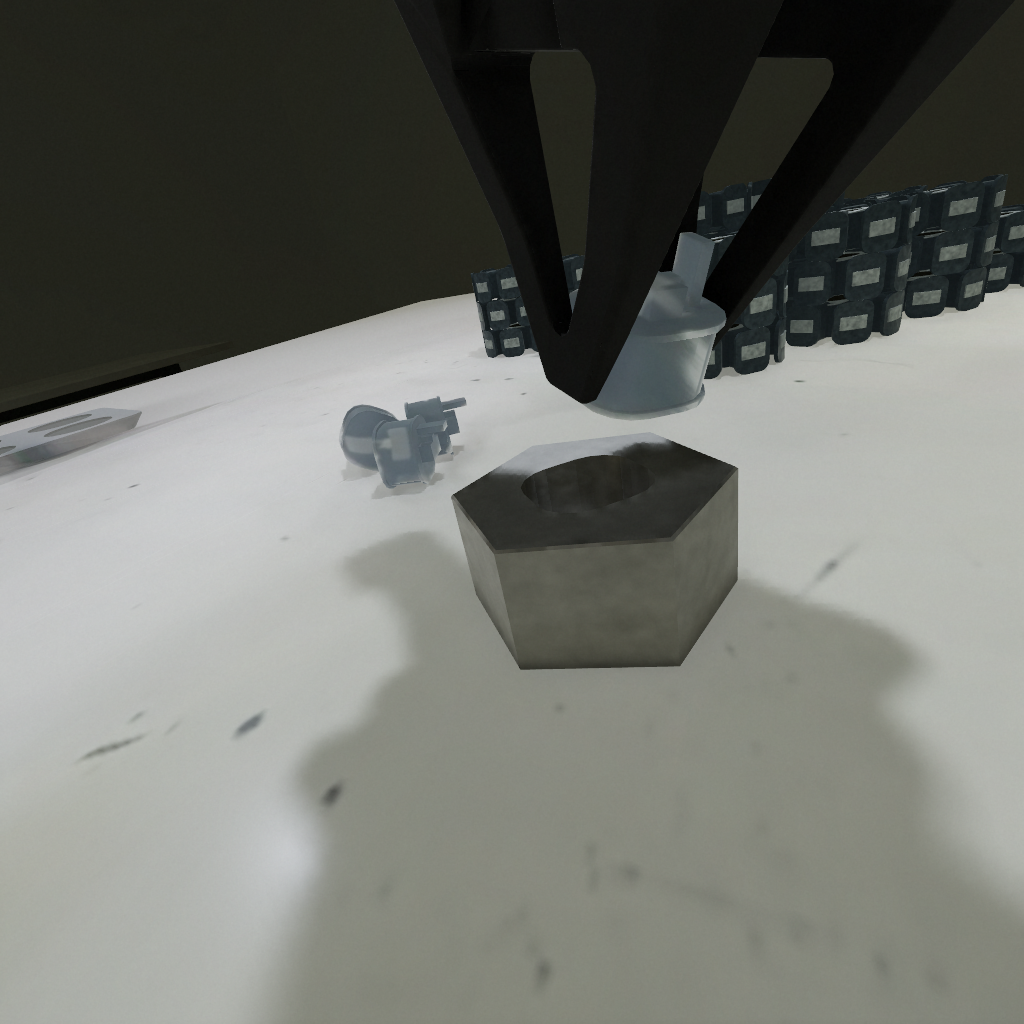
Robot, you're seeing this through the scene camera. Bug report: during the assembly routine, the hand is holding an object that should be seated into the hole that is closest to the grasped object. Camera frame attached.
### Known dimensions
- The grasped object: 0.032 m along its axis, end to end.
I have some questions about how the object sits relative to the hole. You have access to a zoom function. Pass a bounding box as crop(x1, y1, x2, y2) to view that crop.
crop(420, 190, 810, 580)
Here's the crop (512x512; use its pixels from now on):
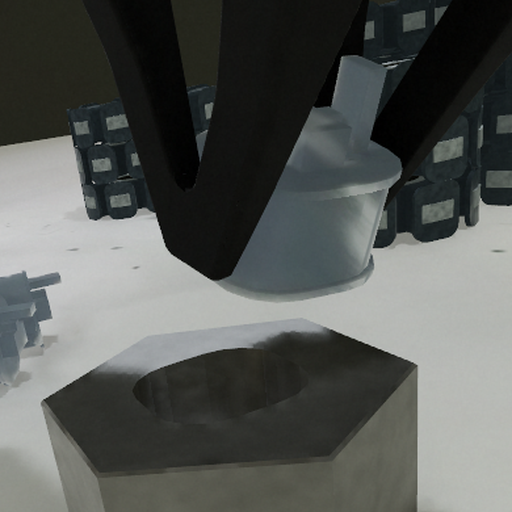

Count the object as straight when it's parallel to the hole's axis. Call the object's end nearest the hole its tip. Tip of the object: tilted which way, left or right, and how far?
13° to the left

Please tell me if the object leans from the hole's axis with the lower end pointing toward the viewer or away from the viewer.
away

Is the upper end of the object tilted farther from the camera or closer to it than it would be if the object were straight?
closer

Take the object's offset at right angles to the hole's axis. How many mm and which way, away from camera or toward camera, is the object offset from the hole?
2 mm toward the camera.

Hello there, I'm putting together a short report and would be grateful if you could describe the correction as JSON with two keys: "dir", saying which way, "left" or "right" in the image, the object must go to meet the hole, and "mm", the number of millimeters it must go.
{"dir": "left", "mm": 14}

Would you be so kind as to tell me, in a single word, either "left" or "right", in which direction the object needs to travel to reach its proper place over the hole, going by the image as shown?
left

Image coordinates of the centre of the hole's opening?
[217, 382]

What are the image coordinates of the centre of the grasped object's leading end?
[276, 256]

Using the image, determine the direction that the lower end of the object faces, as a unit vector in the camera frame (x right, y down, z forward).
[-0.02, 0.75, 0.66]

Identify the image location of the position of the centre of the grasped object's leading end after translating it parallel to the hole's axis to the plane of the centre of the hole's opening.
[286, 377]

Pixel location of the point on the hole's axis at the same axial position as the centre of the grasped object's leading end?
[202, 264]

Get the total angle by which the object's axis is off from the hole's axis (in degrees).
19
